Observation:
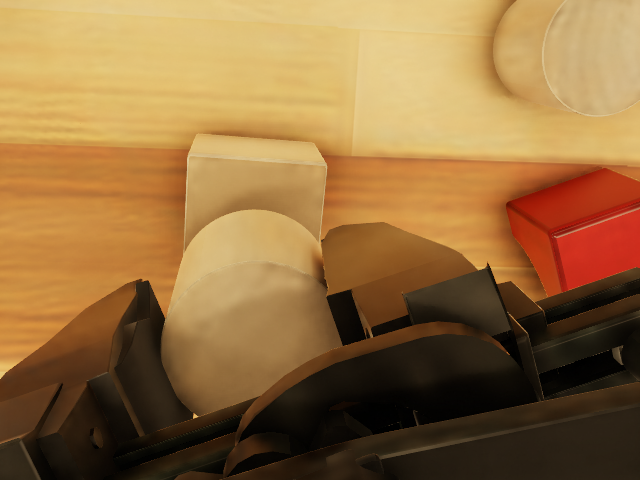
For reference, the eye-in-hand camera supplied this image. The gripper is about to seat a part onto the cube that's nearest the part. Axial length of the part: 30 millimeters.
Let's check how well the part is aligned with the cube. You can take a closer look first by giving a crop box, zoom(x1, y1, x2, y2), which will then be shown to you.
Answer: zoom(40, 140, 360, 460)
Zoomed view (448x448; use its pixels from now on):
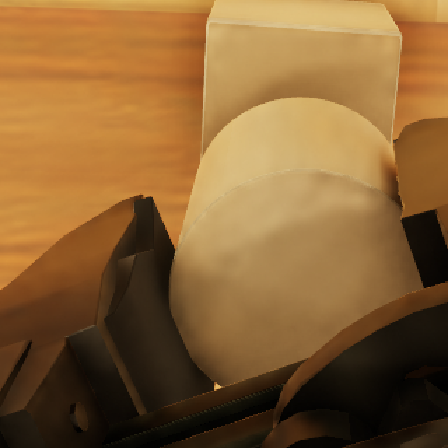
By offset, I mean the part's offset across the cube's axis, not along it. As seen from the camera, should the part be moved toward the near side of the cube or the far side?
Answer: near
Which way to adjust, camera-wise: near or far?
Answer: Near.
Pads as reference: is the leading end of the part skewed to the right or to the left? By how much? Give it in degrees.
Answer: 0 deg
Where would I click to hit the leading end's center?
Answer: (300, 197)
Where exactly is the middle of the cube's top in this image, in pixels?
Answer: (299, 119)
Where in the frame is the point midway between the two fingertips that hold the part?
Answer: (300, 234)
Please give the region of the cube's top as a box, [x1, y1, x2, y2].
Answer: [197, 17, 404, 212]
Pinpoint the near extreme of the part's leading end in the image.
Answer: (294, 96)
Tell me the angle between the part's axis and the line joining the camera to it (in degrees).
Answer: 21
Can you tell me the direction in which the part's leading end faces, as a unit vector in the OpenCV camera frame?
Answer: [-0.10, -0.30, 0.95]
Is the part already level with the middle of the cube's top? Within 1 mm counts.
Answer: No
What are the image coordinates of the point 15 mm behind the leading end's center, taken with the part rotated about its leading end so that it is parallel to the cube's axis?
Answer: (302, 240)
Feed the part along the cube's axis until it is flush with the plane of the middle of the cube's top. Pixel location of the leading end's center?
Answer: (298, 154)
